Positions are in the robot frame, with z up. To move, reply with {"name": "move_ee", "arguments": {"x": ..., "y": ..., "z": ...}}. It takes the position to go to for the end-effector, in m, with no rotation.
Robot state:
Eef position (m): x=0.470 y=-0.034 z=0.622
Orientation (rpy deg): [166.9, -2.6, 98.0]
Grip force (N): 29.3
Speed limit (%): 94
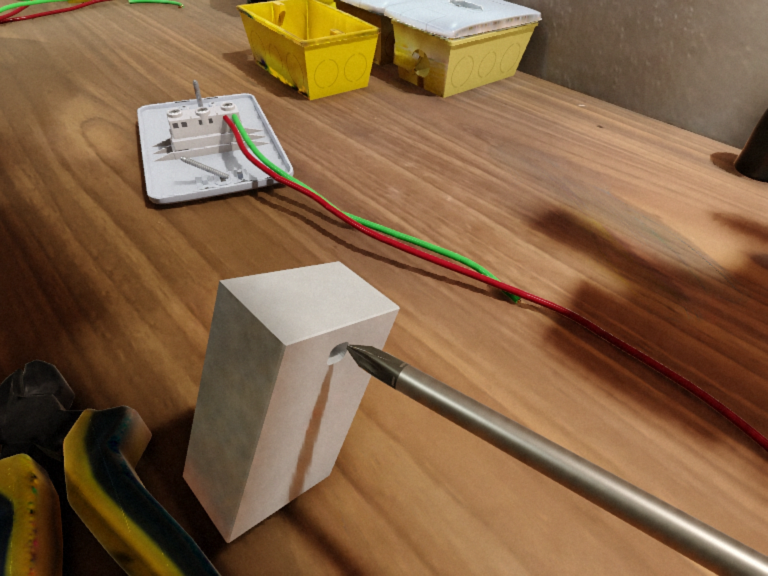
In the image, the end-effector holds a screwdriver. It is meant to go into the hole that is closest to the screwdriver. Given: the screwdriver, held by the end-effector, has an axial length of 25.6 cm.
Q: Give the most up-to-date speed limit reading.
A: 94%

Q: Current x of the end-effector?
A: 0.470

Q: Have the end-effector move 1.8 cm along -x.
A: {"name": "move_ee", "arguments": {"x": 0.452, "y": -0.034, "z": 0.622}}
